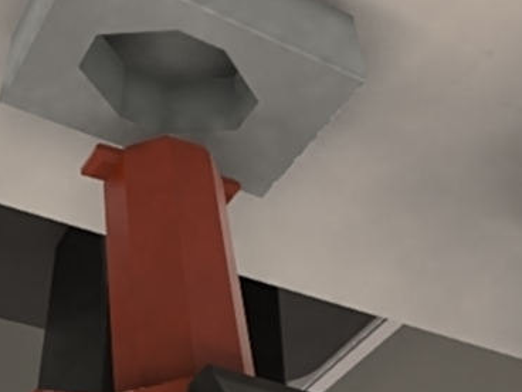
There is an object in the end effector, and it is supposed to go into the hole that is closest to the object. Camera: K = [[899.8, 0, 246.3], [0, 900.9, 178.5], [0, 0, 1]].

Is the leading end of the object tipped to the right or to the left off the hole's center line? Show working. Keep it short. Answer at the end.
Leading end at (162,169)
30 mm back along its center line: (177,309)
If it were straight, that would be at (158,305)
The difference has a component of 19.6 px to the right
At about 6.21 px/mm, that's 19.6 / 6.21 = 3.2 mm
Its rear end leans asin(3.2 / 30) = 6° that way, so its leading end points to the left
Answer: Left

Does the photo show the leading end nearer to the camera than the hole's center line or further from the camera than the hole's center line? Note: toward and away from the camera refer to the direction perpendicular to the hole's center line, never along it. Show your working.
Leading end at (162,169), hole at (170,84)
Gap along the axis ≈ 8.3 mm
Pushed straight in, it lands at (163,138)
Its miss has a component of 53.5 px further from the camera
Scale that way ≈ 4.0 px/mm
Offset = 53.5 / 4.0 = 13.4 mm
Answer: Further

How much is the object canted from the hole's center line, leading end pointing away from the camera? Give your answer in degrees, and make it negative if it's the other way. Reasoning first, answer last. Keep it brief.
If it were straight, the object would be seen about 46° from end-on
It's seen about 50° from end-on
Its rear end leans 50 - 46 = 4° further from the camera, so its leading end points nearer to the camera
Answer: -4

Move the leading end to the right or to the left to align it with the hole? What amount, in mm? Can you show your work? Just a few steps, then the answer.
Leading end at (162,169), hole at (170,84)
Gap along the axis ≈ 8.3 mm
Pushed straight in, it lands at (163,138)
Its miss has a component of 6.3 px to the left
Scale that way ≈ 5.45 px/mm
Offset = 6.3 / 5.45 = 1.2 mm
Answer: Right, 1.2 mm

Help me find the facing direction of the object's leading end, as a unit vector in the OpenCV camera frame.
[-0.14, -0.76, 0.63]

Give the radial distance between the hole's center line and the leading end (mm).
13.4 mm

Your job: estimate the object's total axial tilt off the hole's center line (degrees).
7°
